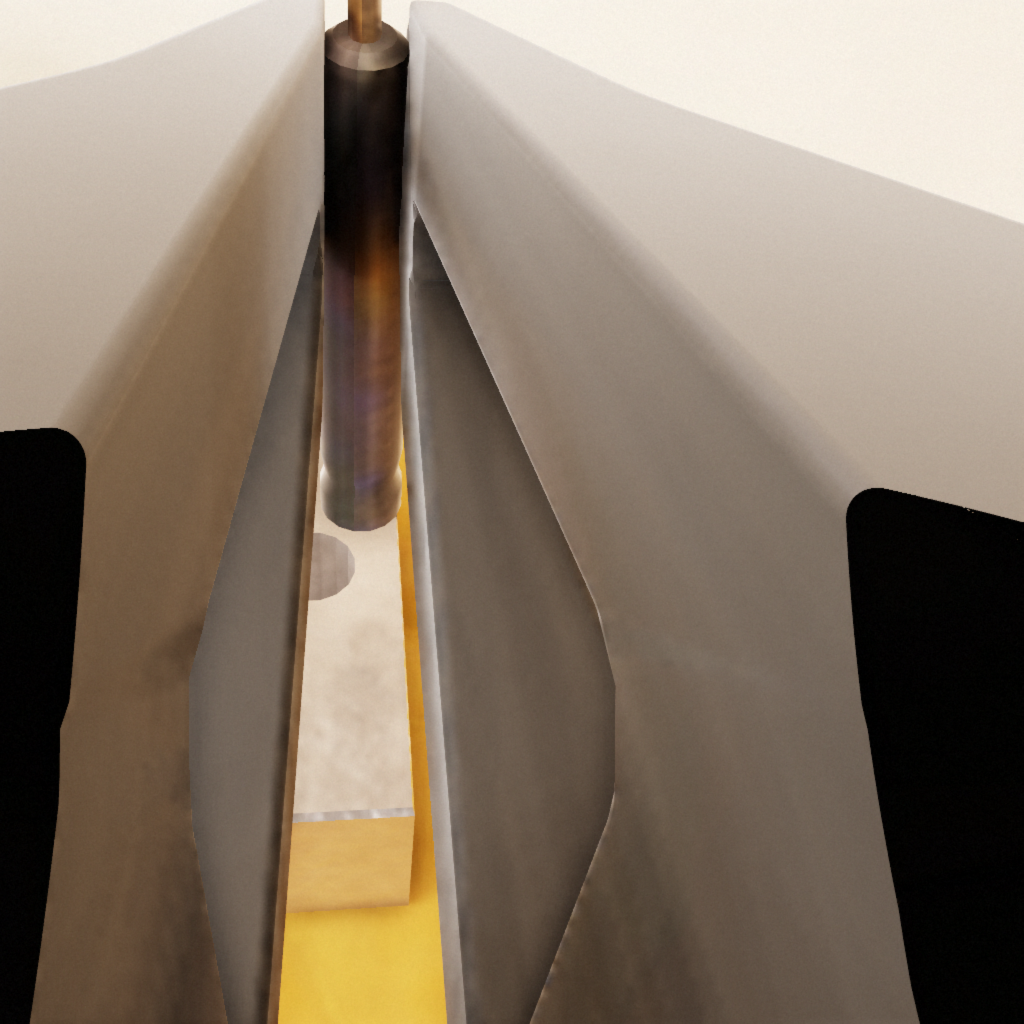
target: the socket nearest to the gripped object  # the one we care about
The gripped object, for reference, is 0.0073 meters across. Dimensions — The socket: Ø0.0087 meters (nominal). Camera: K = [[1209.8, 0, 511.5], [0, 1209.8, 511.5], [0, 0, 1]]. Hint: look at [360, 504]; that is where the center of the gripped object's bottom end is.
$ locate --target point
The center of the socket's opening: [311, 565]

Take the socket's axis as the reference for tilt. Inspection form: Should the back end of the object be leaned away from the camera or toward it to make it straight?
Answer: The back end should be leaned 3.2° away from the camera.

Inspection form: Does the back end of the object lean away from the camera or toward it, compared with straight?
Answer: The back end leans 3.2° toward the camera.

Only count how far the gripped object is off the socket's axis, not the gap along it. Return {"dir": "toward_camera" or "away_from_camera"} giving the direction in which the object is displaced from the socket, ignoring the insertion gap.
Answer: {"dir": "toward_camera"}

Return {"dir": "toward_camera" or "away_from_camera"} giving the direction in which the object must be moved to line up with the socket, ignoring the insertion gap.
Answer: {"dir": "away_from_camera"}

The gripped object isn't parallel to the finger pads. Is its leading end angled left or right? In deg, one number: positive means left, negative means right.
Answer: -1.2

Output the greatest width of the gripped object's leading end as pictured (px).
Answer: 81 px

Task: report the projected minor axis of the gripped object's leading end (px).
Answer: 62 px

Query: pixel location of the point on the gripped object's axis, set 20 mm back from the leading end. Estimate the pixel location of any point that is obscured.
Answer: [361, 347]

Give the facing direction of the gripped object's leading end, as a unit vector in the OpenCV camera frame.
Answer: [-0.10, 0.62, 0.78]

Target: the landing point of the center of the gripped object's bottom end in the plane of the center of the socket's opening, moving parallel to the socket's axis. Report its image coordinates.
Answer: [361, 588]
